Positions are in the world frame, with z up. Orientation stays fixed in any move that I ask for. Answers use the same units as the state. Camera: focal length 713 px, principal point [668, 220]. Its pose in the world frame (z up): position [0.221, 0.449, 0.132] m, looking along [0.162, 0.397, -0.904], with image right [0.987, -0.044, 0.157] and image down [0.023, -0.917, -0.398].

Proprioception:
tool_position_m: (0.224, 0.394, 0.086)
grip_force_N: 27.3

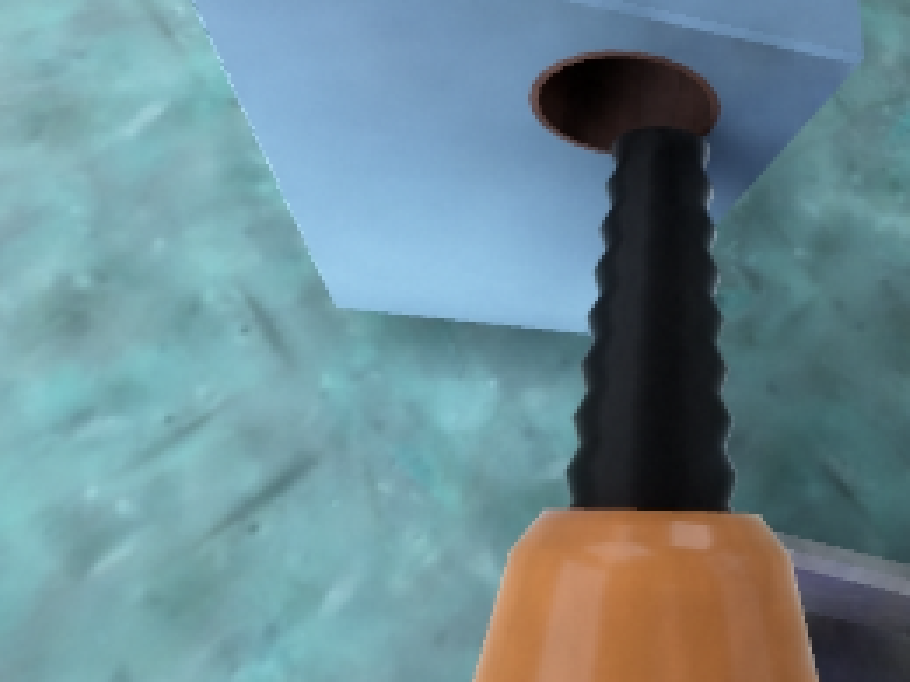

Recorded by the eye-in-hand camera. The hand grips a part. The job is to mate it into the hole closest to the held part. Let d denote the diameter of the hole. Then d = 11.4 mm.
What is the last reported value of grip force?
27.3 N
